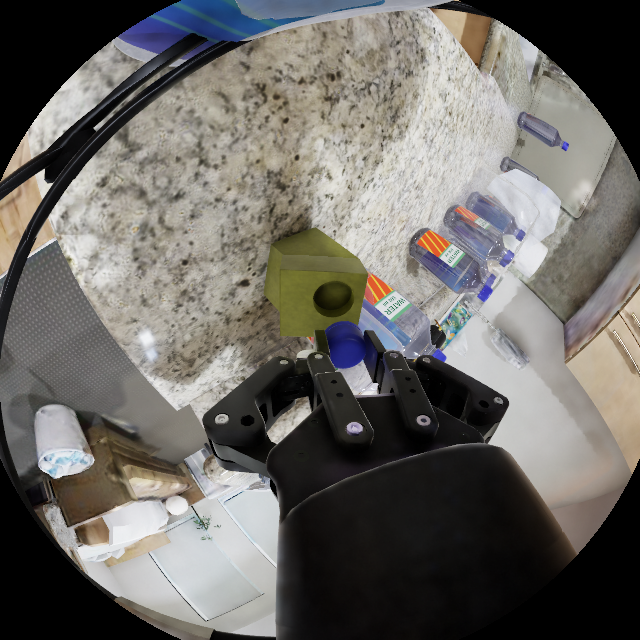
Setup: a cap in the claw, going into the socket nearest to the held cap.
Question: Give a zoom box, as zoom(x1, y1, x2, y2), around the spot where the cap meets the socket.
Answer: zoom(280, 250, 410, 380)
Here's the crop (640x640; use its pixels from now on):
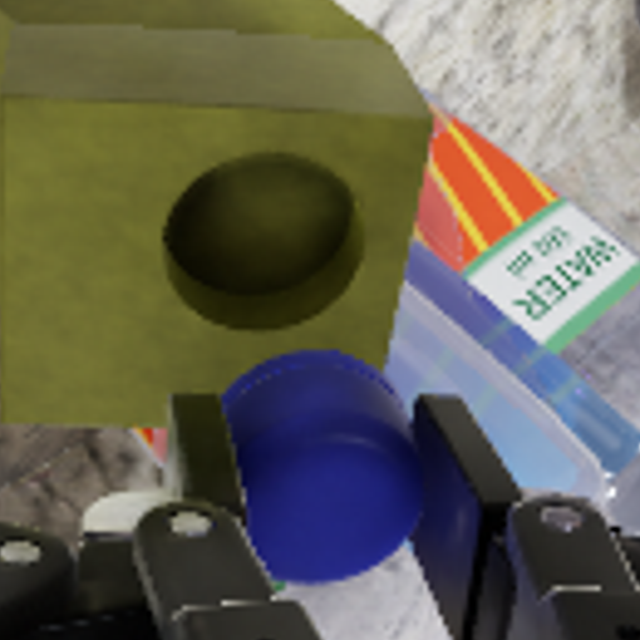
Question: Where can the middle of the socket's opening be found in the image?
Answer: (264,245)
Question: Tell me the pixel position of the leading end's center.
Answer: (306,437)
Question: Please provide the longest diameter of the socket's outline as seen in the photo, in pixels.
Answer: 204
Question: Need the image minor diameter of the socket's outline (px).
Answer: 176
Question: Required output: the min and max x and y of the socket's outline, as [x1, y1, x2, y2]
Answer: [162, 152, 365, 331]
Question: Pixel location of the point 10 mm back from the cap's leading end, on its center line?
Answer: (316,477)
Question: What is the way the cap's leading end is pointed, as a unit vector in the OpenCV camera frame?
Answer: [-0.06, -0.52, 0.85]
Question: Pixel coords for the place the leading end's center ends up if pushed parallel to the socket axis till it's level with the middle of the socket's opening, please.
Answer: (284,338)
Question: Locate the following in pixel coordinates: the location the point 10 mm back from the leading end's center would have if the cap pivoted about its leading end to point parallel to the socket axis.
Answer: (316,481)
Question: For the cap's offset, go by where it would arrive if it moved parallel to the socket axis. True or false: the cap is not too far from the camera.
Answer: False
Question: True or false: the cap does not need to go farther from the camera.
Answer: True
